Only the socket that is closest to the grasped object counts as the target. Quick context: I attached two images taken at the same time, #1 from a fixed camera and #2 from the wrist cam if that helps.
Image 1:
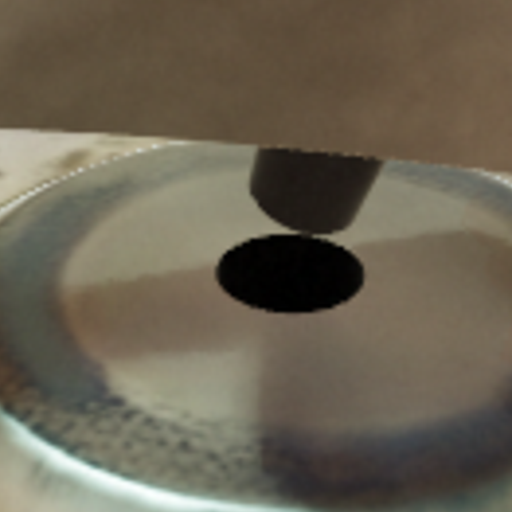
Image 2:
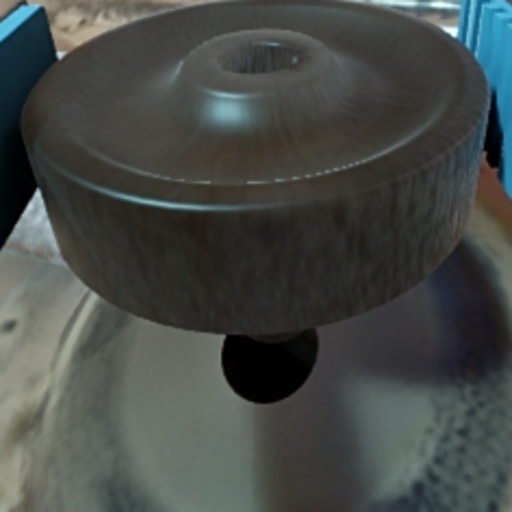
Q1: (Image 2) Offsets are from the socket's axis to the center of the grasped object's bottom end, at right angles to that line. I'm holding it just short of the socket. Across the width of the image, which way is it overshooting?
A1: To the right.
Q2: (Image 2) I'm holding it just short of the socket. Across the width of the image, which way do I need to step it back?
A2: To the left.
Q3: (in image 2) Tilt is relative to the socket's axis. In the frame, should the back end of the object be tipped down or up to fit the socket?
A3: down
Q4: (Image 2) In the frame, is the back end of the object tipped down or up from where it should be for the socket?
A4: up
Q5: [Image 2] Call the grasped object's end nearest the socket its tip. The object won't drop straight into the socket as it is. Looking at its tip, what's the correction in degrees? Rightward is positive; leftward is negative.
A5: +13°
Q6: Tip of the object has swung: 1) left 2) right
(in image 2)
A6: 1
